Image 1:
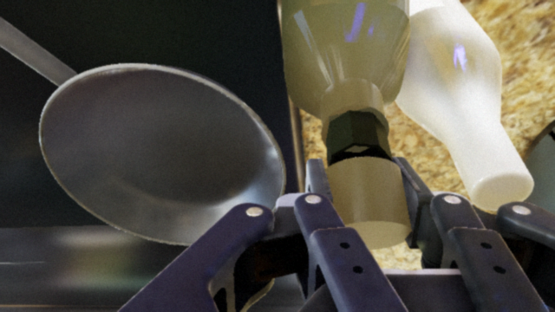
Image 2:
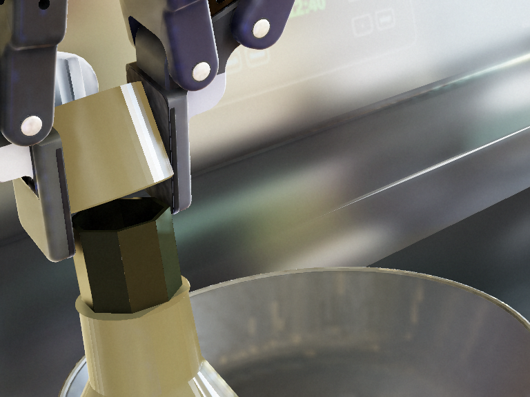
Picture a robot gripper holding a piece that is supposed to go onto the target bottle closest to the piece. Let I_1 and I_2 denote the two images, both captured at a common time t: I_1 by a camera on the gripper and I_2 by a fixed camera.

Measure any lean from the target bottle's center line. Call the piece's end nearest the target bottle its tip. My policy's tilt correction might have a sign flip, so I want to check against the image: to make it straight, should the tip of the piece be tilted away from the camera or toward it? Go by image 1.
The tip should be tilted away from the camera.
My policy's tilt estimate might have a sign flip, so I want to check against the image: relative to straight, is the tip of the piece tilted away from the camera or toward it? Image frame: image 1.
The tip is tilted toward the camera.
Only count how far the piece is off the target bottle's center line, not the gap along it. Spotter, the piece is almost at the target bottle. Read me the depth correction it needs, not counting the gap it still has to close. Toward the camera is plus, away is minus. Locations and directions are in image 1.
+0.6 mm
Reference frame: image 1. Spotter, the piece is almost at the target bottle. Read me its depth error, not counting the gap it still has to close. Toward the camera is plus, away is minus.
-0.6 mm
